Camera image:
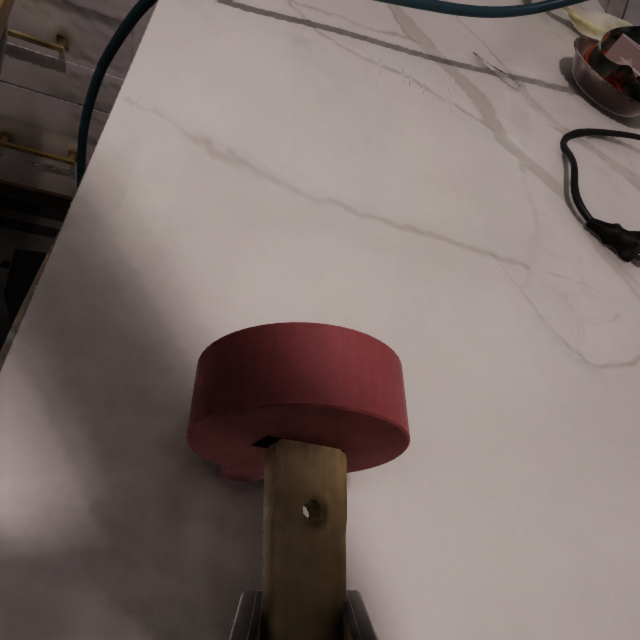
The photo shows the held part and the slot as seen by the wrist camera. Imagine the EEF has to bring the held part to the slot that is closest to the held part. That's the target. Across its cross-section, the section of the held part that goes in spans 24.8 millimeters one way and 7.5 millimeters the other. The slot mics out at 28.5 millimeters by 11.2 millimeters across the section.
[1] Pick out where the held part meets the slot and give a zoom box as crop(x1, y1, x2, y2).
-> crop(200, 350, 450, 600)
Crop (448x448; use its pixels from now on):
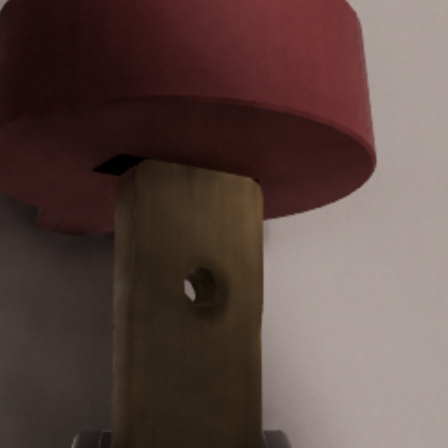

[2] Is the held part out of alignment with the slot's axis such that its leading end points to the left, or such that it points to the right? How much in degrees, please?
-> left, 1 deg

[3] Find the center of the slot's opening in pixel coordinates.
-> x=177, y=175

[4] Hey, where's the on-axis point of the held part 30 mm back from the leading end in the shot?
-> x=190, y=365

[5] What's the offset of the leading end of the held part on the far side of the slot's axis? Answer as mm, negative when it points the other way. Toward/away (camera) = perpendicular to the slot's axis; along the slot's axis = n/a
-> -2.8

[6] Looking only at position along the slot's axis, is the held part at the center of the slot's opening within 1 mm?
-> yes

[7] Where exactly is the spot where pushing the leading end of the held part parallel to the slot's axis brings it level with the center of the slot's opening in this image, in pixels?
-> x=190, y=170

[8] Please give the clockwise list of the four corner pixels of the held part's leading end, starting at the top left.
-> x=119, y=169, x=137, y=155, x=259, y=175, x=238, y=188

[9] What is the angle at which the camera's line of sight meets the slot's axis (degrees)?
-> 73 deg

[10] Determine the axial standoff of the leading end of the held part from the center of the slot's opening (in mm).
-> 0.3 mm

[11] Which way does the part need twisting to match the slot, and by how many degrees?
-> Clockwise, 4°

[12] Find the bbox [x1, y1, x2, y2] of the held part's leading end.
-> [119, 155, 259, 188]

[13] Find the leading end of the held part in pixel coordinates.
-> x=190, y=172

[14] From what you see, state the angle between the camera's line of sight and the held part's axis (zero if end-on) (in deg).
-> 71 deg

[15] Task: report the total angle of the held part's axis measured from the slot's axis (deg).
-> 1 deg
